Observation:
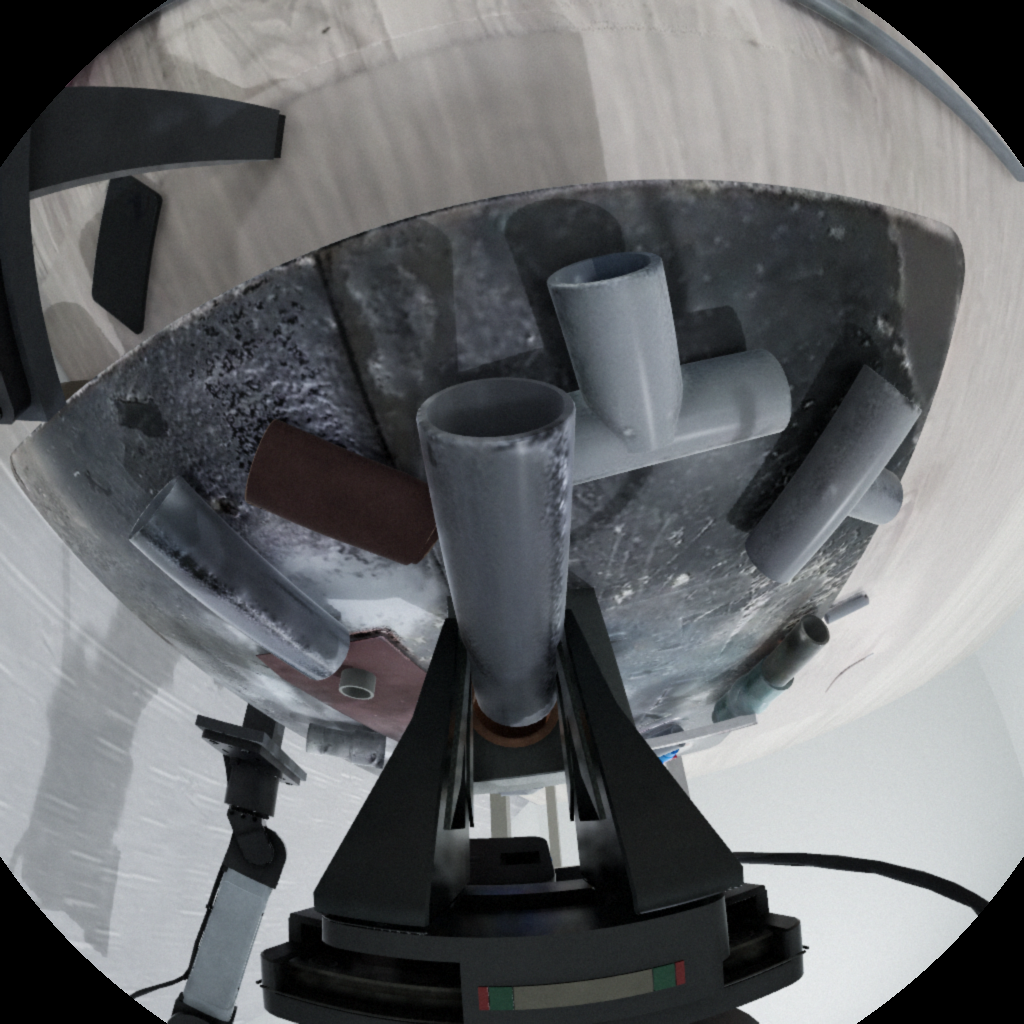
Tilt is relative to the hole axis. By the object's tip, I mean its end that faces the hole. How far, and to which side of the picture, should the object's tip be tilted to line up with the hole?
9° to the left
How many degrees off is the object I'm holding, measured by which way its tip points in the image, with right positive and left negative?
9°
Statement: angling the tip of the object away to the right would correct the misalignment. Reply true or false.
false
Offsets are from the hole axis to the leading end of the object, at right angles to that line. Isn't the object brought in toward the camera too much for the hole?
Yes
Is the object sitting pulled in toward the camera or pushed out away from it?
Pulled in toward the camera, 1.9 mm.
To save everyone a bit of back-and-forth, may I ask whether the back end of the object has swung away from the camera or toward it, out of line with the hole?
Away
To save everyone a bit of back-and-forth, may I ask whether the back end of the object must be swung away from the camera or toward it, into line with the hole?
Toward
